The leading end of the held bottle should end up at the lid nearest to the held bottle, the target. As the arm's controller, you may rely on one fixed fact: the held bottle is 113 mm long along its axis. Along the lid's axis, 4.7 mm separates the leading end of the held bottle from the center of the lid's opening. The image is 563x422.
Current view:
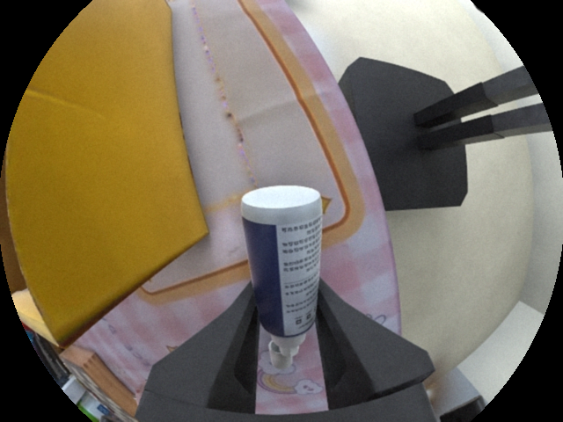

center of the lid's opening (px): (280, 345)
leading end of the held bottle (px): (289, 349)
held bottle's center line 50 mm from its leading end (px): (287, 306)
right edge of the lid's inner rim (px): (290, 344)
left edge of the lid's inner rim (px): (270, 345)
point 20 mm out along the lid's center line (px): (279, 327)
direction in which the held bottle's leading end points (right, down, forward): [0.05, 0.93, 0.36]
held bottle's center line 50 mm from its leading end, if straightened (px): (287, 293)
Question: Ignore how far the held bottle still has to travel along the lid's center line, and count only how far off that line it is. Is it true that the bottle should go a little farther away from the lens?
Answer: Yes
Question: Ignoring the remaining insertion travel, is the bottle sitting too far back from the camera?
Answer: No.
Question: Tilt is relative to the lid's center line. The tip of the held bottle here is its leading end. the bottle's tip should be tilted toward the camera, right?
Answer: yes
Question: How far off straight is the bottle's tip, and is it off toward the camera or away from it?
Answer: 14°, away from the camera
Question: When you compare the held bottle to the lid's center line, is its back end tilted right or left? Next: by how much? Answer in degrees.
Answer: left, 1 degree
